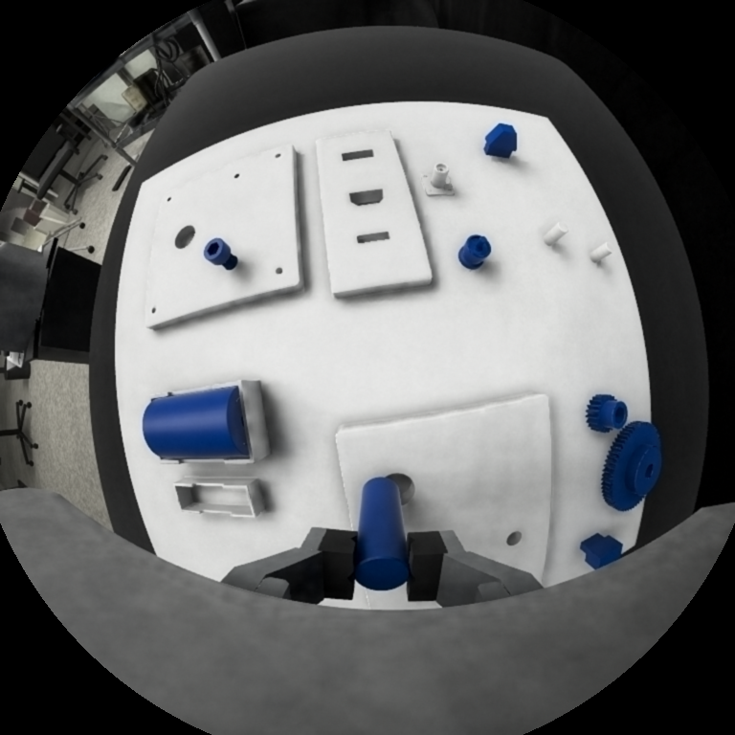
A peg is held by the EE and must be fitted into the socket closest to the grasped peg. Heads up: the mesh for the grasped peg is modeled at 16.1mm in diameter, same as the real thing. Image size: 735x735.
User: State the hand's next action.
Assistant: Swing the peg's tail end 8.5° nearer to the camera, pivoting on its leading end. Shift the peg 7.2 mm to the right and 2.0 mm further from the camera. Then guide it straight in.
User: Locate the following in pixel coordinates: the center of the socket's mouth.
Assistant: (396, 490)
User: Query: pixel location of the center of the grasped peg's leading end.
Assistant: (380, 492)
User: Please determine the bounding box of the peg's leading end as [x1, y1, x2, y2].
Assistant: [361, 476, 399, 507]
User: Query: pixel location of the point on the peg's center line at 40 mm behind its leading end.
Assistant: (381, 555)
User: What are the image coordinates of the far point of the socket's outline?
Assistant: (397, 506)
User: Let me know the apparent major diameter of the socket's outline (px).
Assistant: 37 px
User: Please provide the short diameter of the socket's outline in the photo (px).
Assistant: 33 px
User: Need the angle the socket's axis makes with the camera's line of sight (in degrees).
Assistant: 22.6°
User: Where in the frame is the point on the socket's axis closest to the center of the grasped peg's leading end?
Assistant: (397, 495)
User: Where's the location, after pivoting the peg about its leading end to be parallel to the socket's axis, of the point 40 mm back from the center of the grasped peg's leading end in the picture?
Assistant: (379, 541)
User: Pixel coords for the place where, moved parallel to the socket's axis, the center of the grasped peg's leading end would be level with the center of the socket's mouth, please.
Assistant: (380, 487)
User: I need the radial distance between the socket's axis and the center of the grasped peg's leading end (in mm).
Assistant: 7.5 mm
